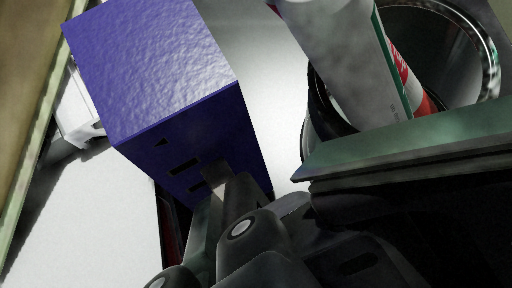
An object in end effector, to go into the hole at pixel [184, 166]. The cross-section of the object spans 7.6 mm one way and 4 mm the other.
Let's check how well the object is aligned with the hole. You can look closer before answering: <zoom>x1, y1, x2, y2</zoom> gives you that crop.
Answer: <zoom>130, 90, 250, 210</zoom>
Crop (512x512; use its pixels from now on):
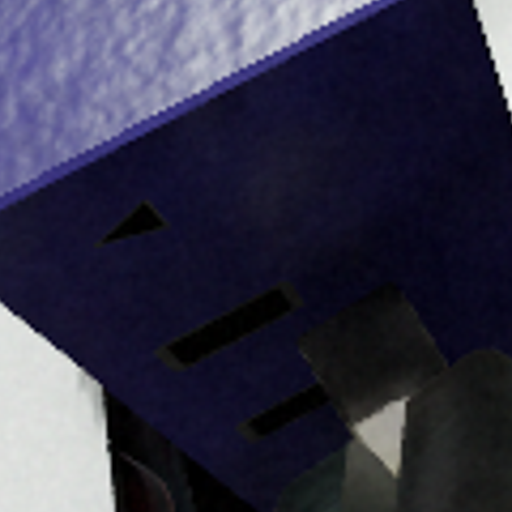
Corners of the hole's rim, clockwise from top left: (164,347), (278,287), (294,308), (185,366)
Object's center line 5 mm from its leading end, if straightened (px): (379,376)
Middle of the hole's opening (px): (230,327)
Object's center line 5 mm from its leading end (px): (386,376)
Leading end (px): (346,312)
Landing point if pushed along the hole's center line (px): (325,271)
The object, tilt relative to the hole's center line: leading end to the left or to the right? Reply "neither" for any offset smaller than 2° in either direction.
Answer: Left
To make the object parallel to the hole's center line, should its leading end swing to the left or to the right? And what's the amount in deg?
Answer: 5° right
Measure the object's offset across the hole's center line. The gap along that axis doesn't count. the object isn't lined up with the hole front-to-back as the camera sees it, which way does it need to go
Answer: back, away from the camera
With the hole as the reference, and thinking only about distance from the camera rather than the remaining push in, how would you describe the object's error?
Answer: Closer to the camera than the target
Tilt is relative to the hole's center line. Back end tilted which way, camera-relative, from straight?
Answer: Away from the camera.
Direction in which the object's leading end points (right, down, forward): [-0.53, -0.82, 0.20]
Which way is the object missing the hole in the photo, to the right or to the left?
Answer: It's missing it to the right.
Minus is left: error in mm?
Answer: 7 mm
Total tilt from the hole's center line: 9°
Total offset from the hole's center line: 7 mm
